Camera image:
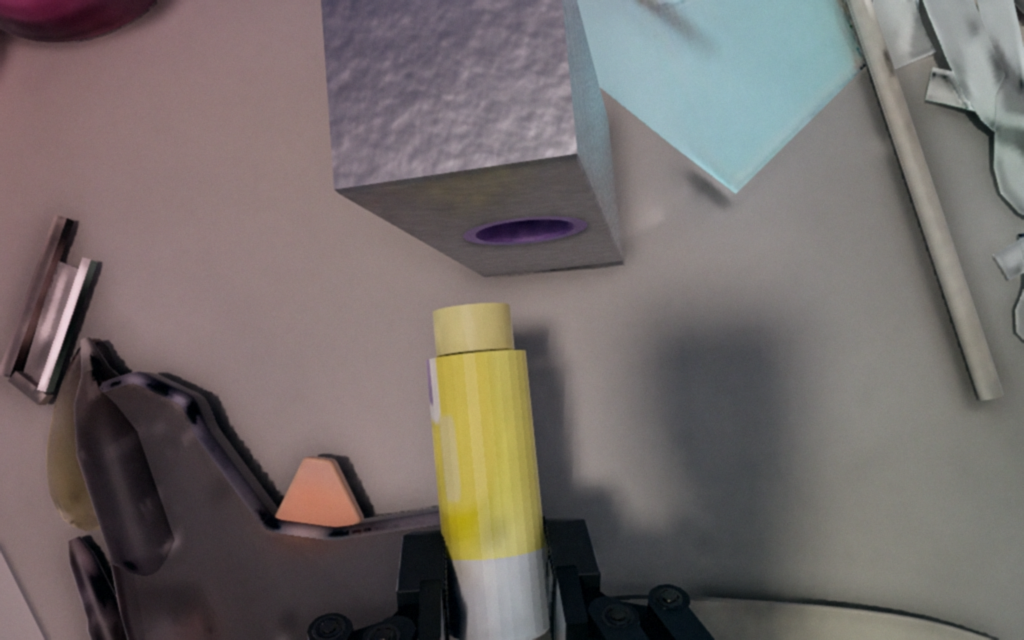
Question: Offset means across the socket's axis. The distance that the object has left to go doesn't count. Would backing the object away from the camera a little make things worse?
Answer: No

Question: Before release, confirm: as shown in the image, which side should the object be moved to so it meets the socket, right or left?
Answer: Right
